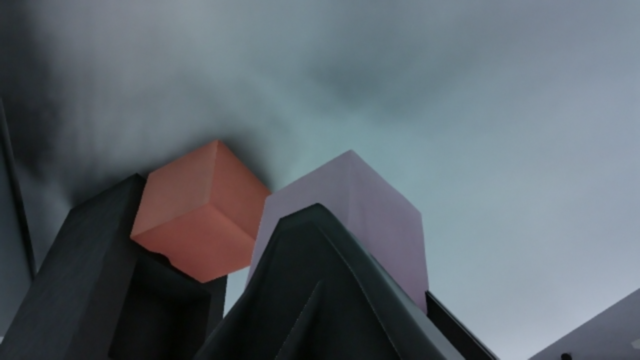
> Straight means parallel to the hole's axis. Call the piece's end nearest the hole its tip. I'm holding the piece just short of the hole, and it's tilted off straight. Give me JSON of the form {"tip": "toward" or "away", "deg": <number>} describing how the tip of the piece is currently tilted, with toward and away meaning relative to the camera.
{"tip": "away", "deg": 16.2}
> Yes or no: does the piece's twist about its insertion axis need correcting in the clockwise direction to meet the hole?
No
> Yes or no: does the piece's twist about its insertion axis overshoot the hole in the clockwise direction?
Yes
